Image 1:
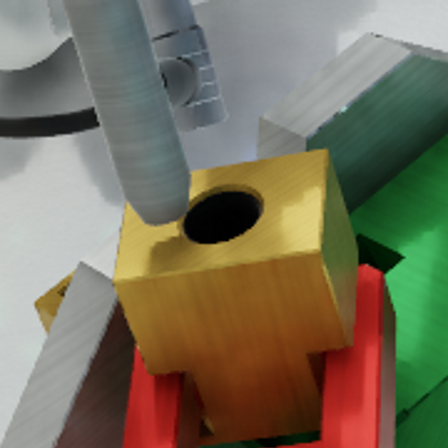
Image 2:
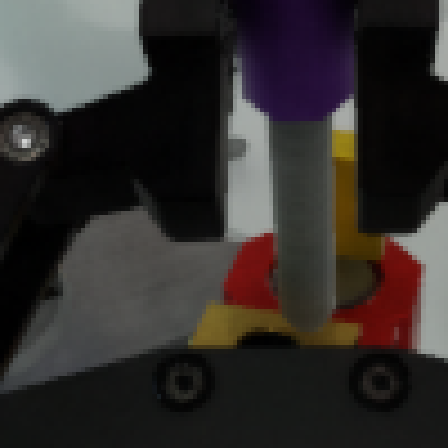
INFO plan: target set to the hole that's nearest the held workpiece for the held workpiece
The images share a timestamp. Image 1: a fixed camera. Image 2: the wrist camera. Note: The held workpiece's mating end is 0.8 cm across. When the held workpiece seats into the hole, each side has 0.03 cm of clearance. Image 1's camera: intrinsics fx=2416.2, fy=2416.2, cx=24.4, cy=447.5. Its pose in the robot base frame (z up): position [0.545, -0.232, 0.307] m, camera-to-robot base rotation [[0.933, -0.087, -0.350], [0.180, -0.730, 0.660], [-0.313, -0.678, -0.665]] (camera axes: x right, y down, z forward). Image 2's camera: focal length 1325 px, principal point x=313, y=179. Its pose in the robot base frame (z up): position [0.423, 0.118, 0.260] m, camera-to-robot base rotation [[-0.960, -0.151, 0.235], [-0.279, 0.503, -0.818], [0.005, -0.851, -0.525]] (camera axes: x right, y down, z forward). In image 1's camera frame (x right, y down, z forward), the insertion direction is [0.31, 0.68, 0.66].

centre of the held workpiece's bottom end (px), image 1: x=167, y=217
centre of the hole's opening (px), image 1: x=220, y=214
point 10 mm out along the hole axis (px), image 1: x=197, y=147
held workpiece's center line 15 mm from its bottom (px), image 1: x=128, y=93
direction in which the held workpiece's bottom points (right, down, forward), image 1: [0.30, 0.88, 0.37]
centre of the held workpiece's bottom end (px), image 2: x=307, y=319
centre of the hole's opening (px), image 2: x=269, y=349
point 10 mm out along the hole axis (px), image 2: x=268, y=294
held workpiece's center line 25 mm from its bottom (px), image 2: x=303, y=218
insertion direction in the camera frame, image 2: [-0.01, 0.85, 0.53]
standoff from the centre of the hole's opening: 3.7 mm
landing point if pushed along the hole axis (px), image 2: x=307, y=339
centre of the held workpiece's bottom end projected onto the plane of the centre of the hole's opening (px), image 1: x=176, y=242
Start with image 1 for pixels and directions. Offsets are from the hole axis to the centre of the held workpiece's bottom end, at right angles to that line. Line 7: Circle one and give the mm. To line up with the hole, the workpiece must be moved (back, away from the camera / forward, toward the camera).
Back, away from the camera, 2.0 mm
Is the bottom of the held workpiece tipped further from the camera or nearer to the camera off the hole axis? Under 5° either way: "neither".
nearer
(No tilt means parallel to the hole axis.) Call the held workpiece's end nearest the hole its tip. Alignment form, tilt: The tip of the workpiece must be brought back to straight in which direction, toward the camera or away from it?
The tip must be brought back 20° away from the camera.
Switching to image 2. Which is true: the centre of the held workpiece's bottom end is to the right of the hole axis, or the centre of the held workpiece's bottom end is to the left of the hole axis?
right
